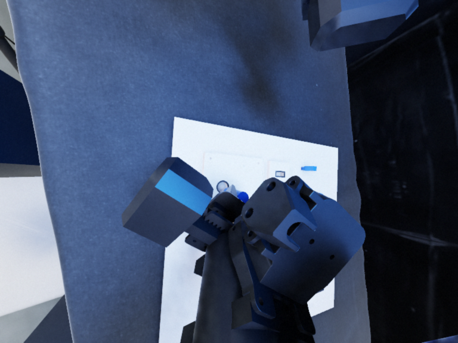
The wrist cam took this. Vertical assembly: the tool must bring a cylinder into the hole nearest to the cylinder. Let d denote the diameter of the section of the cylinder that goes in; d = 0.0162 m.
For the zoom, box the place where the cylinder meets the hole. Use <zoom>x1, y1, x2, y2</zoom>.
<zoom>170, 150, 270, 250</zoom>
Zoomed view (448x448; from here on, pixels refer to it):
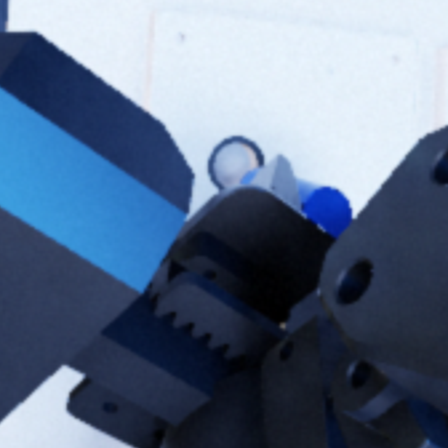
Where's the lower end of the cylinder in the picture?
(259, 191)
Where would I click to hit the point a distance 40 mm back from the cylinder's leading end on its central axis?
(310, 210)
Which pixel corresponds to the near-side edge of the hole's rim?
(214, 160)
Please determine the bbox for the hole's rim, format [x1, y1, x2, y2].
[214, 142, 258, 189]
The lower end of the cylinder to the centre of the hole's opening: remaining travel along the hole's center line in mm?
Unclear from this far: roughly 12 to 38 mm. A closer look would settle it.
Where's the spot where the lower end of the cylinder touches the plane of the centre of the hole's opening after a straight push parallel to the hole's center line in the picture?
(239, 185)
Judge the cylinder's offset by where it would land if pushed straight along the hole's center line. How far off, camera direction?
3.0 mm too far from the camera.
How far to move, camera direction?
3.0 mm toward the camera.
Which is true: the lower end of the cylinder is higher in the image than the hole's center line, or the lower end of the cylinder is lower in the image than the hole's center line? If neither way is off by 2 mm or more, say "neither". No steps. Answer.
Lower
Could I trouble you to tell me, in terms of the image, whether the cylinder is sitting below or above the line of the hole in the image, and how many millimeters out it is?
Below, 6.4 mm
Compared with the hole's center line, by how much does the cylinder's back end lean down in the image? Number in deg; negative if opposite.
1
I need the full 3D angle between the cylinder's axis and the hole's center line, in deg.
1°
